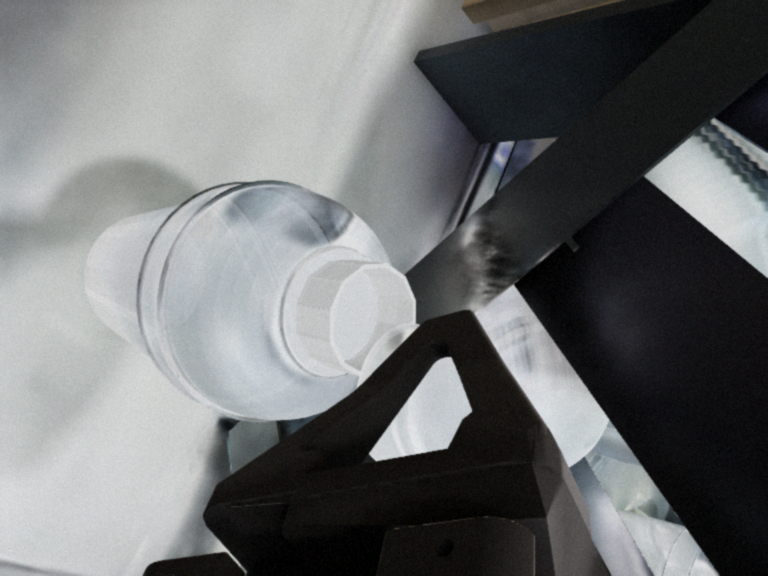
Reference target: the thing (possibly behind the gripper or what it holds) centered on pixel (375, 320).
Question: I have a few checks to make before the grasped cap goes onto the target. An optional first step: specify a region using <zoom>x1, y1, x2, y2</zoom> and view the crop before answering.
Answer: <zoom>70, 146, 500, 576</zoom>
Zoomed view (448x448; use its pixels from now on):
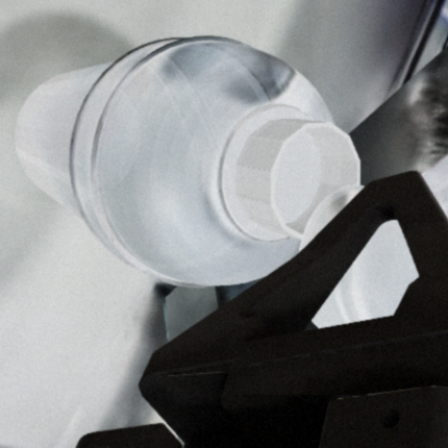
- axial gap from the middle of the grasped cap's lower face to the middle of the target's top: 17.7 mm
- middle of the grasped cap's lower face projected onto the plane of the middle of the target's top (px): (311, 247)
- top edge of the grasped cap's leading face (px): (366, 185)
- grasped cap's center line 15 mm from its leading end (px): (393, 267)
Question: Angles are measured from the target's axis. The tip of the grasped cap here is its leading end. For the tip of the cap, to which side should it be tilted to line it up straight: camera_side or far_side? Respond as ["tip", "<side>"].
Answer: ["tip", "far_side"]
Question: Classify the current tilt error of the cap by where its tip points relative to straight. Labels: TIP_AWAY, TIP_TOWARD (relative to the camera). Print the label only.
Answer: TIP_TOWARD
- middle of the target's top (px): (318, 181)
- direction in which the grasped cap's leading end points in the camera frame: [-0.71, -0.03, 0.70]
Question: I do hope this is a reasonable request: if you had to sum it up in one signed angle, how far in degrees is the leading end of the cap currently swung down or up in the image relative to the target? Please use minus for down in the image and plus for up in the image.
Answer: -4.6°
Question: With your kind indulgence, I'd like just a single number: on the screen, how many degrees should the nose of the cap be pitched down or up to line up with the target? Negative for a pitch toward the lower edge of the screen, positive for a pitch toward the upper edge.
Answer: +4.6°
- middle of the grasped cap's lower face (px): (352, 259)
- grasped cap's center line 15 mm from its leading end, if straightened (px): (390, 271)
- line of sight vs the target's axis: 41.6°
